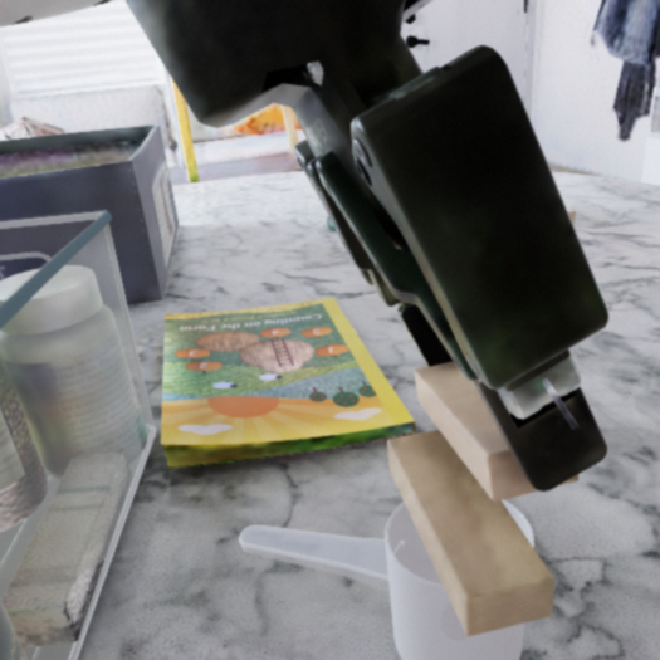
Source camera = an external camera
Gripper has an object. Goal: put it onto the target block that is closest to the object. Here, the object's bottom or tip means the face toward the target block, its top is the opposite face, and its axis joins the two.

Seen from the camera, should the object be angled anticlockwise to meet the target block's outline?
Yes
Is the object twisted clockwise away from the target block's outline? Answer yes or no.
Yes
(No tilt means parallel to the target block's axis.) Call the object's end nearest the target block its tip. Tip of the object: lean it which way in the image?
Left
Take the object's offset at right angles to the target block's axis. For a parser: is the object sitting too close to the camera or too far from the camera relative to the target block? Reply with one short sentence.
It is too far from the camera.
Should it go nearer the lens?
Yes
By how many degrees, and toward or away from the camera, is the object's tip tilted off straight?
7 degrees, toward the camera.
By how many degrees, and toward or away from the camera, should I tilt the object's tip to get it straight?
7 degrees, away from the camera.
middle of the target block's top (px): (457, 497)
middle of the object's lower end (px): (485, 436)
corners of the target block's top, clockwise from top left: (386, 437), (452, 425), (556, 580), (465, 600)
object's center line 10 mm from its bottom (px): (481, 407)
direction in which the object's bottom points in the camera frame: [0.19, 0.93, 0.30]
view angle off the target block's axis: 50°
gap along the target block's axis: 10.7 mm
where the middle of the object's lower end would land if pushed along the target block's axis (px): (484, 463)
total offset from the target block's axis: 19.9 mm
